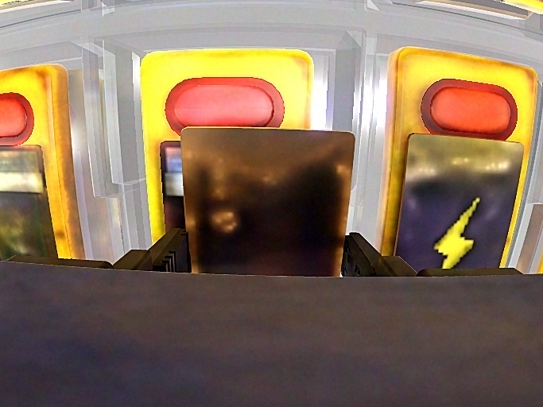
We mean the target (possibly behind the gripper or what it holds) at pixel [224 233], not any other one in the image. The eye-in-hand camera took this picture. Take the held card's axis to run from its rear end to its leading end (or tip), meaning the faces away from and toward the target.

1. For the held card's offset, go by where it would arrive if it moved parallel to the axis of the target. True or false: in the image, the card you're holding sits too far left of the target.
False
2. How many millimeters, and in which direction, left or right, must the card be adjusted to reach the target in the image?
15 mm, left
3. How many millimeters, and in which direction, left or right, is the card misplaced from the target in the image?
15 mm, right
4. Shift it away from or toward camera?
Toward
